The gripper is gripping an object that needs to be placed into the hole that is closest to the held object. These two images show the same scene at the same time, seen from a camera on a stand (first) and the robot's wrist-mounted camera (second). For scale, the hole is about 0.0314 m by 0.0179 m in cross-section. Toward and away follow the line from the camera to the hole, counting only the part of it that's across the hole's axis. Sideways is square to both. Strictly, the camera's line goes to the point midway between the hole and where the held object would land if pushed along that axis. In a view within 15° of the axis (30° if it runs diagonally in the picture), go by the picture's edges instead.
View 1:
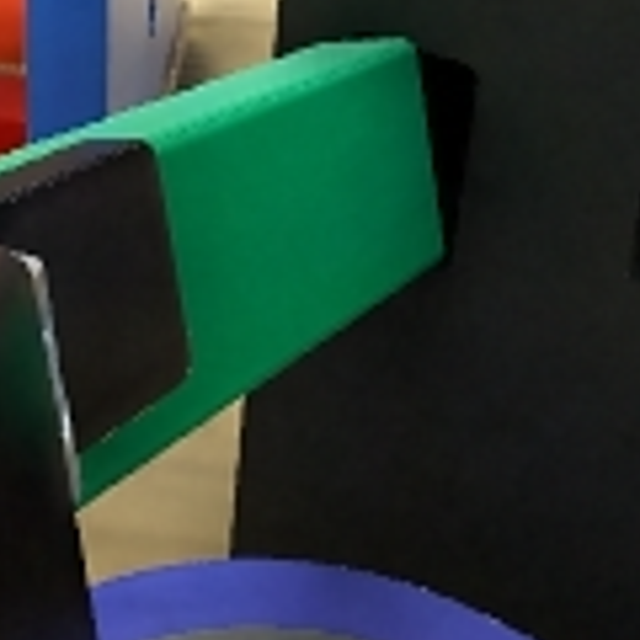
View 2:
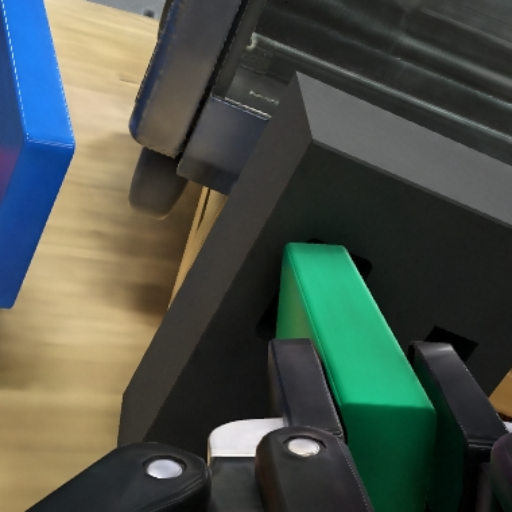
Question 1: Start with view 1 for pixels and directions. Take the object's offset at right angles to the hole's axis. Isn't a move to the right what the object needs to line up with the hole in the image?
Yes
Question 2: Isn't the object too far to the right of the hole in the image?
No
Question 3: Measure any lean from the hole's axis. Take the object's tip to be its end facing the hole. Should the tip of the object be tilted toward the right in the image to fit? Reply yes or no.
no
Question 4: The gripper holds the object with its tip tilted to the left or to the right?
The tip is tilted to the right.
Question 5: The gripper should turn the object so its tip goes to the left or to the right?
So the tip goes to the left.
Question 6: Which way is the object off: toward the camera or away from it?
Toward the camera, 1 mm.
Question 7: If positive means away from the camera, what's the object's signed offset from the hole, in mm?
-1 mm
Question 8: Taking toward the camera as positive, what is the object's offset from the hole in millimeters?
1 mm
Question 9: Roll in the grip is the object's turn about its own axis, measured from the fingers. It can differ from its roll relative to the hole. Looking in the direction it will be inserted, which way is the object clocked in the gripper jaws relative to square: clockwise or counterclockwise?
Clockwise
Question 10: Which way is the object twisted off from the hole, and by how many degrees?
Counterclockwise, 21°
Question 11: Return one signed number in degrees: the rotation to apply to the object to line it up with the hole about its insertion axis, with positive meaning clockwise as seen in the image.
21
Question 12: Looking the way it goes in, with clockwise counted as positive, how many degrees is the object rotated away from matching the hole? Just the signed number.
-21
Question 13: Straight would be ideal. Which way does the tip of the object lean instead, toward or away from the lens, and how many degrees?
Away from the lens, 9°
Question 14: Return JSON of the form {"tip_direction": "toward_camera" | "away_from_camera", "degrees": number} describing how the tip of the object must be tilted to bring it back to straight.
{"tip_direction": "toward_camera", "degrees": 9}
